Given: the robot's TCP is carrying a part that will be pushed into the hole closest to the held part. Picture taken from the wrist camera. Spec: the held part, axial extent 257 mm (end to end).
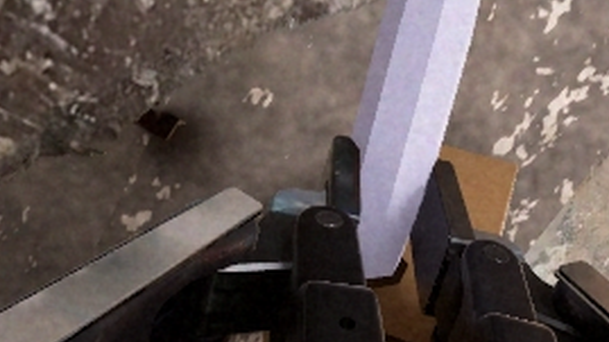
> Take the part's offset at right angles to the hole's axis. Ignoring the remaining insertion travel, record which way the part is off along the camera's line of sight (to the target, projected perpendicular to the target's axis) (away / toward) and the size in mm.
Toward, 4 mm
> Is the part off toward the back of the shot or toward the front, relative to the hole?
Toward the front
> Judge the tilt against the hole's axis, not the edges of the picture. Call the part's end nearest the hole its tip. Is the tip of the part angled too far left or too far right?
Too far left
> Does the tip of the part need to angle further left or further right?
Further right
